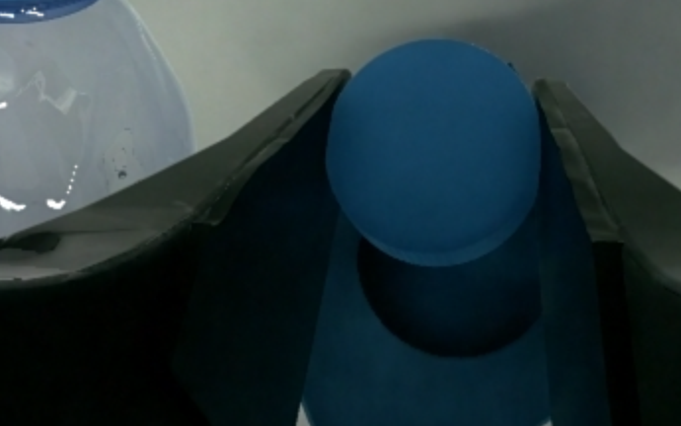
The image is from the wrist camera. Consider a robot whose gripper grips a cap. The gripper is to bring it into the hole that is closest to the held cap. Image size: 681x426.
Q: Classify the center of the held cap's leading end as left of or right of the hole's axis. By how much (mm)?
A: Left, 6.4 mm

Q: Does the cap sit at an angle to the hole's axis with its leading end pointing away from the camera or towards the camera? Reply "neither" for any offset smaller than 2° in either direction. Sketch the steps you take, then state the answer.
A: Leading end at (439, 158)
10 mm back along its center line: (434, 142)
If it were straight, that would be at (443, 133)
The difference has a component of 9.8 px towards the camera
At about 6.43 px/mm, that's 9.8 / 6.43 = 1.5 mm
Its rear end leans asin(1.5 / 10) = 9° that way, so its leading end points away from the camera
Answer: Away

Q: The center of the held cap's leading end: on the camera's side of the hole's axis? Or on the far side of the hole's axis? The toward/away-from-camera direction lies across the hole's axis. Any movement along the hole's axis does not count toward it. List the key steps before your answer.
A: Leading end at (439, 158), hole at (459, 247)
Gap along the axis ≈ 26.6 mm
Pushed straight in, it lands at (431, 211)
Its miss has a component of 29.9 px away from the camera
Scale that way ≈ 5.54 px/mm
Offset = 29.9 / 5.54 = 5.4 mm
Answer: Far side
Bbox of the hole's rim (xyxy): [356, 151, 559, 357]
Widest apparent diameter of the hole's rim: 207 px
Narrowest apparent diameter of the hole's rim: 202 px
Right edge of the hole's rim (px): (558, 269)
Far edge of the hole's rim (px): (478, 153)
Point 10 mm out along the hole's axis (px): (464, 231)
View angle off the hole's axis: 16°
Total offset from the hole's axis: 8.3 mm
